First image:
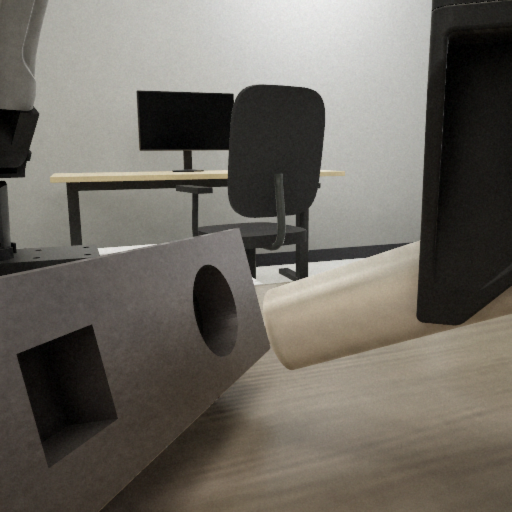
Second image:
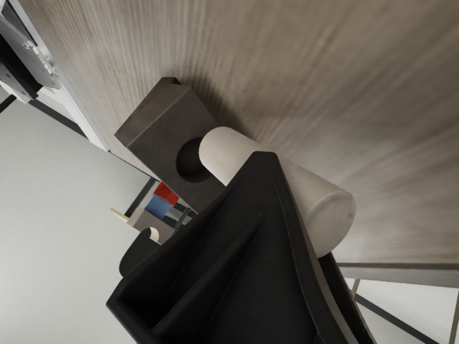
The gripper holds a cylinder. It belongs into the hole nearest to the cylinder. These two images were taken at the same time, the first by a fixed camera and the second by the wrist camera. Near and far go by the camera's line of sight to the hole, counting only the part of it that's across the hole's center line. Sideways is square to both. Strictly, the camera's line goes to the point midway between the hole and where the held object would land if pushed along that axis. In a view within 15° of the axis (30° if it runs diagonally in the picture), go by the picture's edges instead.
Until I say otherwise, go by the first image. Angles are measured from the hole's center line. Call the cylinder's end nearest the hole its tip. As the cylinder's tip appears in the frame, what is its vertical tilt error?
Tip tilted down
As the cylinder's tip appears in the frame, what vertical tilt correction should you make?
Tip tilted up
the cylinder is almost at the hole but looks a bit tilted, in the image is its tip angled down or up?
its tip is angled down.
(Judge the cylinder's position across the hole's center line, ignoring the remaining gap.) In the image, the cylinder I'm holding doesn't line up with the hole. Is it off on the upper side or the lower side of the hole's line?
lower
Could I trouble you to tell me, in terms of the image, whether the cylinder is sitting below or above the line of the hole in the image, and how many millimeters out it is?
Below, 10.9 mm
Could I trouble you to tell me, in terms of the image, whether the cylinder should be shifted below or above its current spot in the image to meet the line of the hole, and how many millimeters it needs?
Above, 10.9 mm
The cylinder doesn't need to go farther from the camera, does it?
No, it doesn't.
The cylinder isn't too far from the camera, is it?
Yes, it is.
